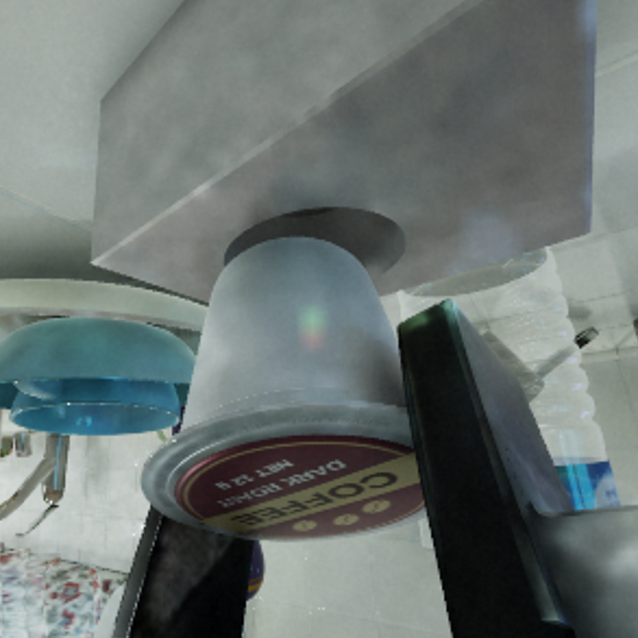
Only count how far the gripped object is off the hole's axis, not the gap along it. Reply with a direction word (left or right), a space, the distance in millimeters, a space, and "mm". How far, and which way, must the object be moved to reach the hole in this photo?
right 5.8 mm
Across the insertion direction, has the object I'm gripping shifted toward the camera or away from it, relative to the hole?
It has shifted away from the camera.
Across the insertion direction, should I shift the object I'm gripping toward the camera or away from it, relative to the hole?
I should shift it toward the camera.
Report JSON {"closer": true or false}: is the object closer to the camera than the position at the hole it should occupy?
{"closer": false}
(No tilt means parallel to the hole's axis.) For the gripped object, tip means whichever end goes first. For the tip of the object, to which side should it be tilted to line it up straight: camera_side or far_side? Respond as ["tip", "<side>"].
["tip", "camera_side"]
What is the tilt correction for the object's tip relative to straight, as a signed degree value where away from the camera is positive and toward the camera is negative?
-27°
